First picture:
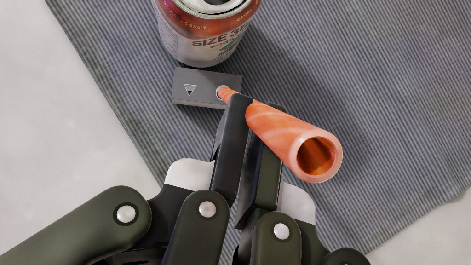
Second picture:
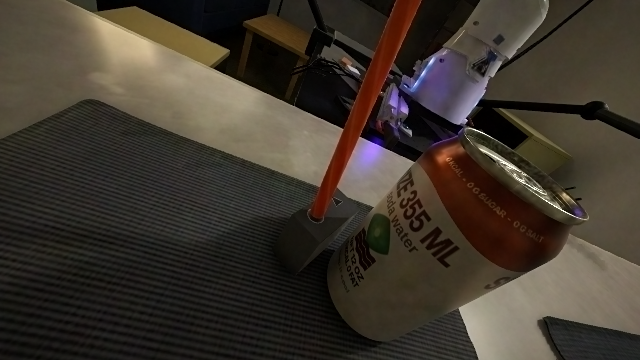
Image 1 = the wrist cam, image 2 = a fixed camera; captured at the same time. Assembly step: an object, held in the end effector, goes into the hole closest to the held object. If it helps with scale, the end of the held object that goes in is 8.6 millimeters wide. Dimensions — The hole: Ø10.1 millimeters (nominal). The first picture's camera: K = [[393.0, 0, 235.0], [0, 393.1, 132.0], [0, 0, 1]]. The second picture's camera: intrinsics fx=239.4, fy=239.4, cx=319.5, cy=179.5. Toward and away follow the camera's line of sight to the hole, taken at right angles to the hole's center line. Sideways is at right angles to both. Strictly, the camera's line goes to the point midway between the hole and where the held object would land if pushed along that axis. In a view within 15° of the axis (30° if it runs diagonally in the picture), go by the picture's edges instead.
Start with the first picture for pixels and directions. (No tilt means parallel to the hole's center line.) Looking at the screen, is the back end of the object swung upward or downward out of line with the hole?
downward
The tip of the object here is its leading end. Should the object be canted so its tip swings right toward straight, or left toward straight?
Left
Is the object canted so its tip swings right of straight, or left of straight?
Right
